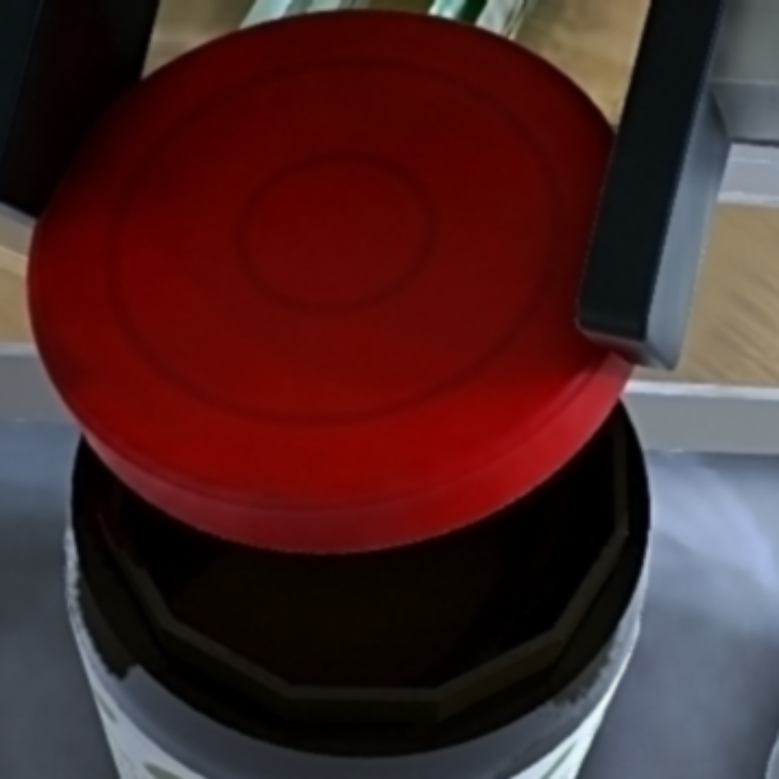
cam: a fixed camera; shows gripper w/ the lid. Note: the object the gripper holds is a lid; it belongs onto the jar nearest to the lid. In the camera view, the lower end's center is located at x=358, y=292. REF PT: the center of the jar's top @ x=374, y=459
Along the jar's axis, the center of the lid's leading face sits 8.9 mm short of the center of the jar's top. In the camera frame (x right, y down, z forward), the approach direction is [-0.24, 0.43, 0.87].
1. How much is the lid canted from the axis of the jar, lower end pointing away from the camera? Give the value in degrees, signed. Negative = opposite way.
-2
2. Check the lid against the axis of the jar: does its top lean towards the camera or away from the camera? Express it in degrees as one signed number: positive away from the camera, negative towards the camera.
2
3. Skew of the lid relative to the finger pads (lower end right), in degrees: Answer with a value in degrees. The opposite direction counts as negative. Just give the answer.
-1
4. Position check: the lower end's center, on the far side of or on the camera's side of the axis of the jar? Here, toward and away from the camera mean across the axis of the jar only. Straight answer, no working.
far side
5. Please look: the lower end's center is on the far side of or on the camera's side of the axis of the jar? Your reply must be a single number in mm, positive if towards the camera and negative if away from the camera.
-16.0
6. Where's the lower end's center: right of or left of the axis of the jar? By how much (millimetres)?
left, 2.0 mm
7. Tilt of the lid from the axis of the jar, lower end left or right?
right
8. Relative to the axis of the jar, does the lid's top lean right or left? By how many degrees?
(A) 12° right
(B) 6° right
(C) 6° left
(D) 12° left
D
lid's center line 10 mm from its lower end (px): x=338, y=236
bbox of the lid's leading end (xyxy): [58, 66, 652, 554]
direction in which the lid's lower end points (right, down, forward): [-0.03, 0.45, 0.89]
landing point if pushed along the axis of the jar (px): x=358, y=334
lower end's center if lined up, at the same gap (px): x=375, y=421
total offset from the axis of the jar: 16.1 mm
